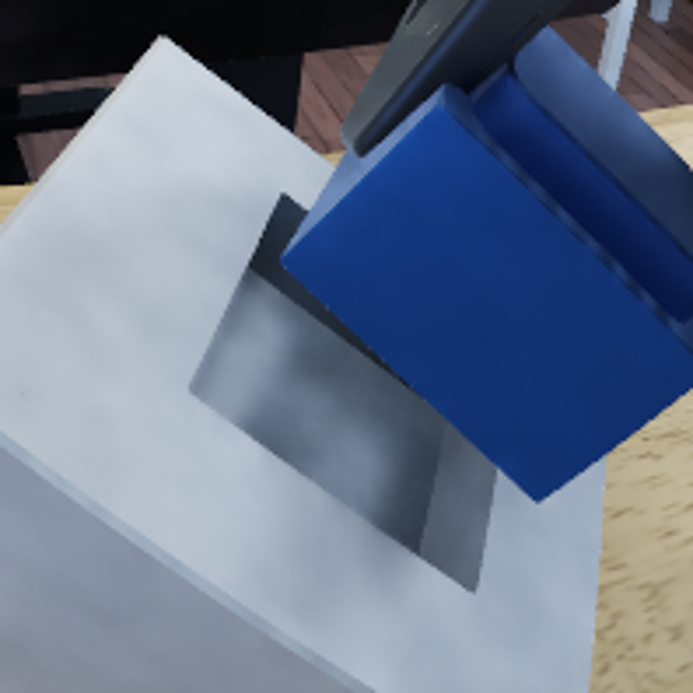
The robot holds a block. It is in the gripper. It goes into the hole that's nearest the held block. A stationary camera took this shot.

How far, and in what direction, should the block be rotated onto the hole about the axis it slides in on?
7 degrees counterclockwise

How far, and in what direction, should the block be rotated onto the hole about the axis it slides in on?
7 degrees counterclockwise

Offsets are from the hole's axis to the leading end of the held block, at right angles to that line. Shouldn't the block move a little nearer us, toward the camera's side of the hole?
Yes

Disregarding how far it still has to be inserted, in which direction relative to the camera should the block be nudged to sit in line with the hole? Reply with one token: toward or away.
toward

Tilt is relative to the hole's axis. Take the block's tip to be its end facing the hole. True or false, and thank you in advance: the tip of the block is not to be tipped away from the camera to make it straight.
False

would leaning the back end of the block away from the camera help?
no

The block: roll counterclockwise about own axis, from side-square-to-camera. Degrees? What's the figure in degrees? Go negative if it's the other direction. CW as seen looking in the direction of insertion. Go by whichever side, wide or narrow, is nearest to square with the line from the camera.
15

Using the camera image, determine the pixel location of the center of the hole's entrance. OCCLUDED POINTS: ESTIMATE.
[374, 379]

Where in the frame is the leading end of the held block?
[439, 304]

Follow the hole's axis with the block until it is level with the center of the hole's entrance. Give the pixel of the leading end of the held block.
[389, 347]
